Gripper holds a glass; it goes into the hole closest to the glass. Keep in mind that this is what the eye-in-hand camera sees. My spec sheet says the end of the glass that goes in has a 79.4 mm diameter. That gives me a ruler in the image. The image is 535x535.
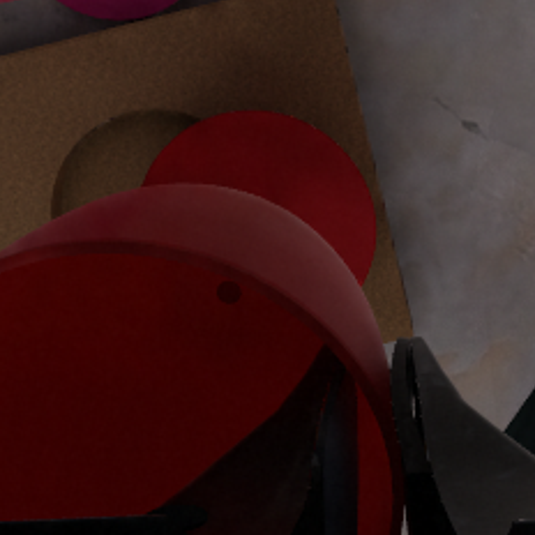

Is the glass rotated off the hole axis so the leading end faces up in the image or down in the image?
up

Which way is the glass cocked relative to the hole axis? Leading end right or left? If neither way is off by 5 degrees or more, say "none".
none

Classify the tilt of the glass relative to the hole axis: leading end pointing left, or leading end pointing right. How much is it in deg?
left, 1 degree

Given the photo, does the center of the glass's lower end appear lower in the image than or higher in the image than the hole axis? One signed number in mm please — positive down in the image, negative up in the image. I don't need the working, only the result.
-3.4

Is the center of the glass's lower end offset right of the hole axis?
yes

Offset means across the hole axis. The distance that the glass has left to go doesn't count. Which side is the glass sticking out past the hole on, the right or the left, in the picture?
right
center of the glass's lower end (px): (257, 230)
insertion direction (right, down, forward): [-0.01, -0.28, 0.96]
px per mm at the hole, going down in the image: 2.7
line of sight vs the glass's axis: 16 degrees

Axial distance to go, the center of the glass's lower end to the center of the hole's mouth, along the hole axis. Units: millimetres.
Hard to tell at this size: probably 16 to 49 mm. A closer look would settle it.
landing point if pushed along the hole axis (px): (268, 212)
